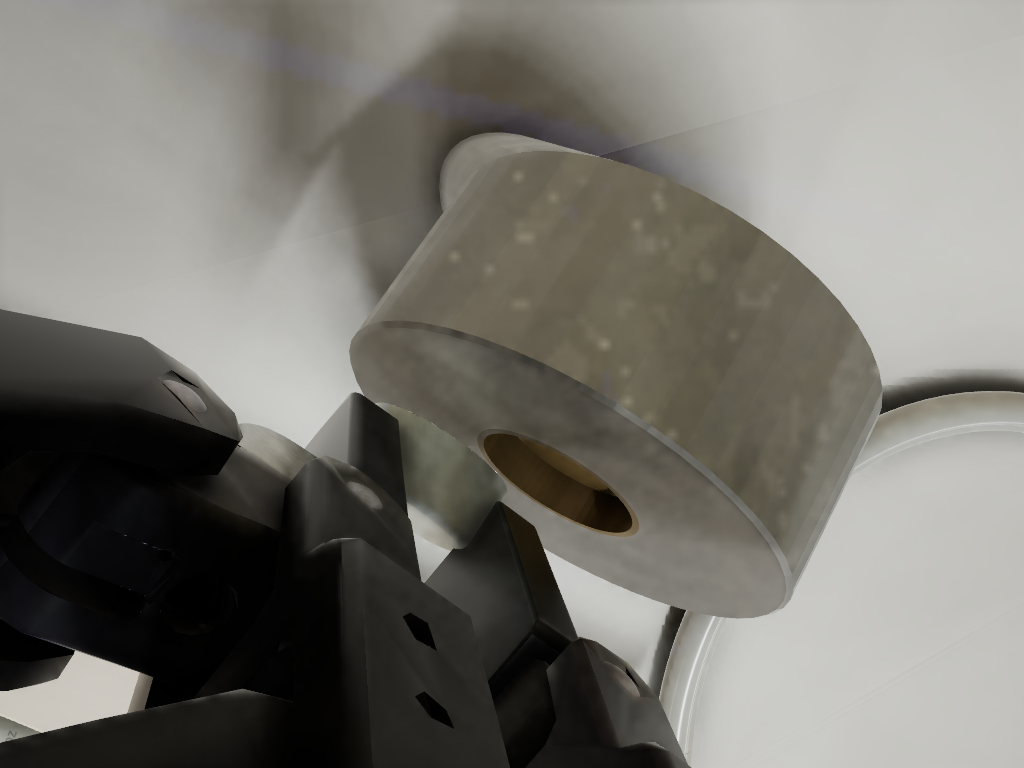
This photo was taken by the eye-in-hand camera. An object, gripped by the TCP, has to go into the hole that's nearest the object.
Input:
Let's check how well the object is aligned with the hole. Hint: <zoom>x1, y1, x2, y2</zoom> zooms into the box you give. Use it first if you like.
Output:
<zoom>160, 110, 790, 740</zoom>
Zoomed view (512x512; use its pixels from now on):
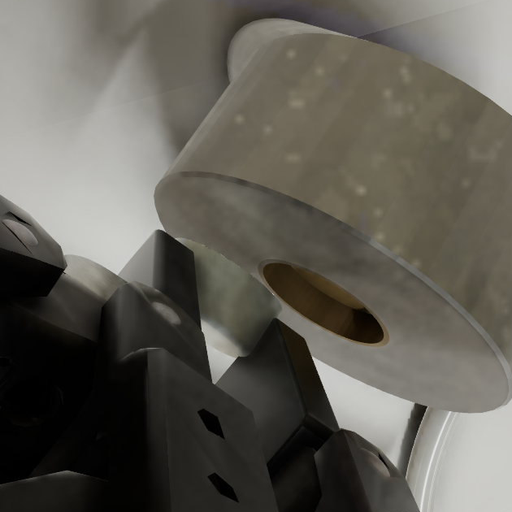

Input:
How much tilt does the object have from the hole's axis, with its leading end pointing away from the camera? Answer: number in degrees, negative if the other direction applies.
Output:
-3

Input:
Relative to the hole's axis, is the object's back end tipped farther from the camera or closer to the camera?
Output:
Farther

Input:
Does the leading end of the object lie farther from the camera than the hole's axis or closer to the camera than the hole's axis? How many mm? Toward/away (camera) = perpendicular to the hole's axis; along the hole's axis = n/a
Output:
Closer, 7 mm

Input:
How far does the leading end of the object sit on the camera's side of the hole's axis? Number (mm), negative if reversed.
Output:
7
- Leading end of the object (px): (227, 276)
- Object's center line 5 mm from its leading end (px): (211, 300)
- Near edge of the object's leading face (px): (232, 261)
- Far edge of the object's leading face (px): (223, 289)
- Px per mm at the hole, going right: 5.6
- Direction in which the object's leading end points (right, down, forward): [0.53, -0.80, 0.30]
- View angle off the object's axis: 77°
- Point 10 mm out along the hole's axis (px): (294, 351)
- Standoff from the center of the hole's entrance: 7 mm
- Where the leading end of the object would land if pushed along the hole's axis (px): (249, 243)
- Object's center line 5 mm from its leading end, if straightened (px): (211, 300)
